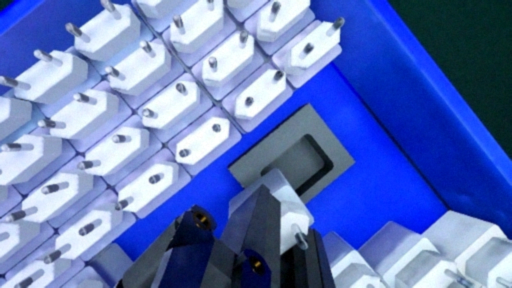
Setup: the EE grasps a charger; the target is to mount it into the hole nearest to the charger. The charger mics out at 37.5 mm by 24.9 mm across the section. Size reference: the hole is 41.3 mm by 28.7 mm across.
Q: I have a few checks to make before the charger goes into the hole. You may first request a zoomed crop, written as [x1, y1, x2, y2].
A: [160, 18, 430, 288]
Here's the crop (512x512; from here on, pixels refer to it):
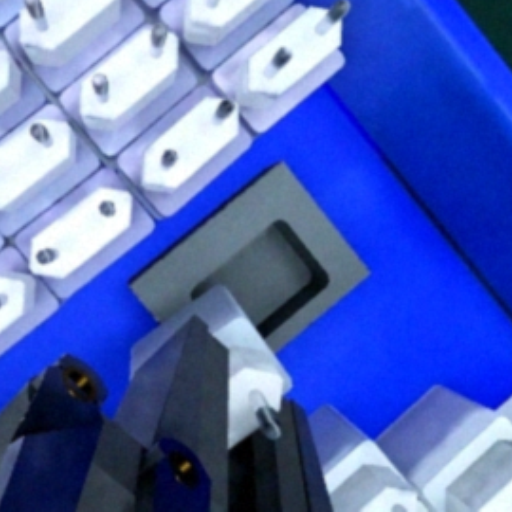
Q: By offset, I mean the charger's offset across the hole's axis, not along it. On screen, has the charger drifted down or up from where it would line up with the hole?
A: Down
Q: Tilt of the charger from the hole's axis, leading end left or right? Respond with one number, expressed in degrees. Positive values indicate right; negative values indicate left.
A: 1
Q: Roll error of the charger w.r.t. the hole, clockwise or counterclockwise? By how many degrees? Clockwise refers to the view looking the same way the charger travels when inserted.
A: 3° clockwise
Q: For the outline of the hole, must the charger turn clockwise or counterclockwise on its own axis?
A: Counterclockwise
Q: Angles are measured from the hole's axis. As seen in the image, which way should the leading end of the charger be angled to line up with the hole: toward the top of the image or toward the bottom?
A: bottom
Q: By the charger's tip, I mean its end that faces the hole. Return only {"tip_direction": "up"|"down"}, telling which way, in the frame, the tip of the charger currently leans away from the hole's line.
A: {"tip_direction": "up"}
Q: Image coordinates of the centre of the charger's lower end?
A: (196, 344)
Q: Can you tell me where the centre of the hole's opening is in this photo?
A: (260, 287)
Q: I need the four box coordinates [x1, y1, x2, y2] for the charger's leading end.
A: [127, 280, 264, 406]
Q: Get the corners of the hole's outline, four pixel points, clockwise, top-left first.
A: (186, 293), (281, 215), (333, 281), (239, 359)
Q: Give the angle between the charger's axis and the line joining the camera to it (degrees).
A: 18
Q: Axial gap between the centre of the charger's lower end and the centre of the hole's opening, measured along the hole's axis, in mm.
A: Unclear when looking along the axis: probably 0 to 10 mm. A look from the side would settle it.
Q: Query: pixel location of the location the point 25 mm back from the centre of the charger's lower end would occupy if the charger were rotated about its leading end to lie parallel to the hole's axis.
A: (206, 359)
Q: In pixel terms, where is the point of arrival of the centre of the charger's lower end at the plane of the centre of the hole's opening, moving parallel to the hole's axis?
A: (195, 342)
